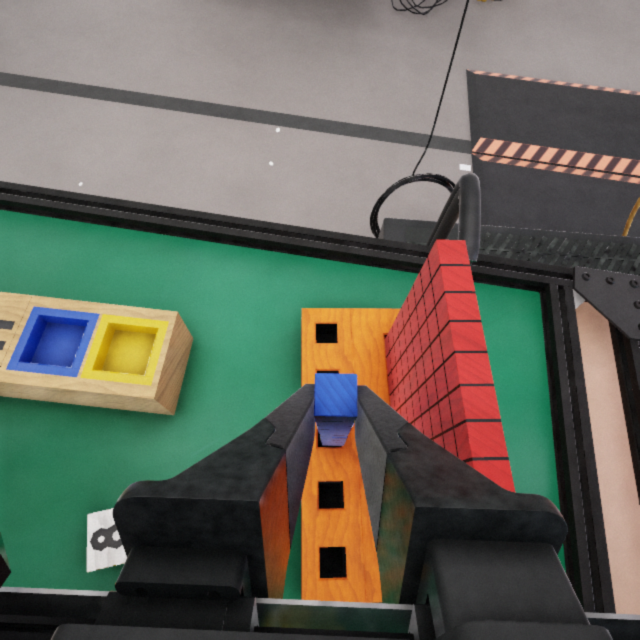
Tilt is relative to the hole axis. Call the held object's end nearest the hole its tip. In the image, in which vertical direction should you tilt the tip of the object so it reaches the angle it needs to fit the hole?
Down
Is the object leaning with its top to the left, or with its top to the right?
Top to the left
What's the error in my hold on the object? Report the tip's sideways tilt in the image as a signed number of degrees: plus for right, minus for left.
4°
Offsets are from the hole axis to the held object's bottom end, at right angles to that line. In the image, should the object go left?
Yes
